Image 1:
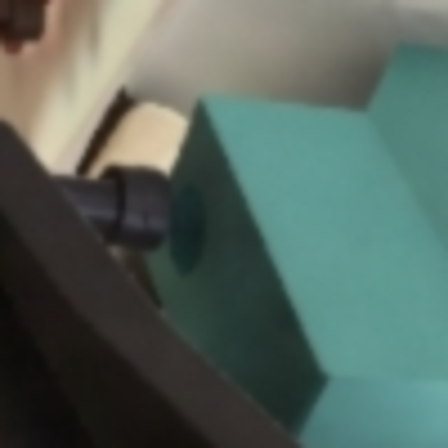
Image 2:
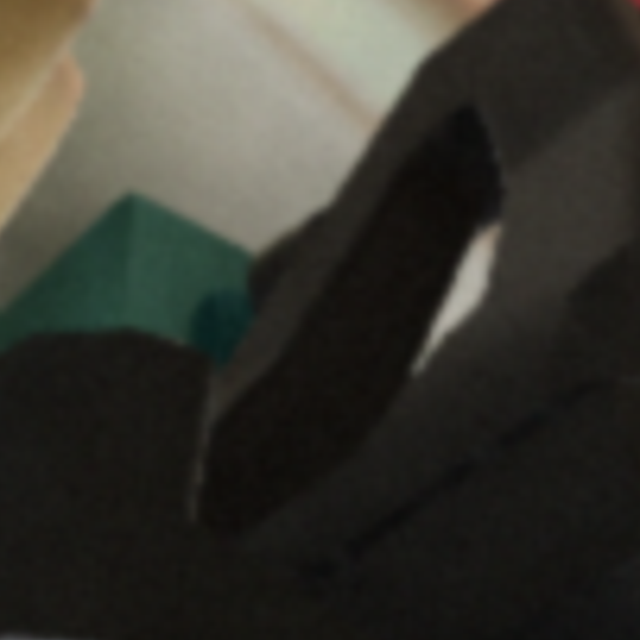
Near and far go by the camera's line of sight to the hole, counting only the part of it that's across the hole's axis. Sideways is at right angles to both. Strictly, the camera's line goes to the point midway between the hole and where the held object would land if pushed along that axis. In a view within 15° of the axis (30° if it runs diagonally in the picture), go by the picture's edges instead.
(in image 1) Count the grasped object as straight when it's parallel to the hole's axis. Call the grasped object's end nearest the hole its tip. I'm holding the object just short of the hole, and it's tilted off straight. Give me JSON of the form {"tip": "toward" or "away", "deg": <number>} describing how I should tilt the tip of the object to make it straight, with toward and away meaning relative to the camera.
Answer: {"tip": "toward", "deg": 4}
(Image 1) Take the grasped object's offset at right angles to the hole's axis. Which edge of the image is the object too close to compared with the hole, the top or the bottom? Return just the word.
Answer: top
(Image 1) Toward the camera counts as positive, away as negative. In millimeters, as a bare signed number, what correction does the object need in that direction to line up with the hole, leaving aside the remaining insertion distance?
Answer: 0.9
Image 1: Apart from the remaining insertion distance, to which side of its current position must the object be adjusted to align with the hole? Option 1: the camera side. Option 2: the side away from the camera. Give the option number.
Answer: 1
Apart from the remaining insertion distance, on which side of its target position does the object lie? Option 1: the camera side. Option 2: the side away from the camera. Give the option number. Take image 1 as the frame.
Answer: 2
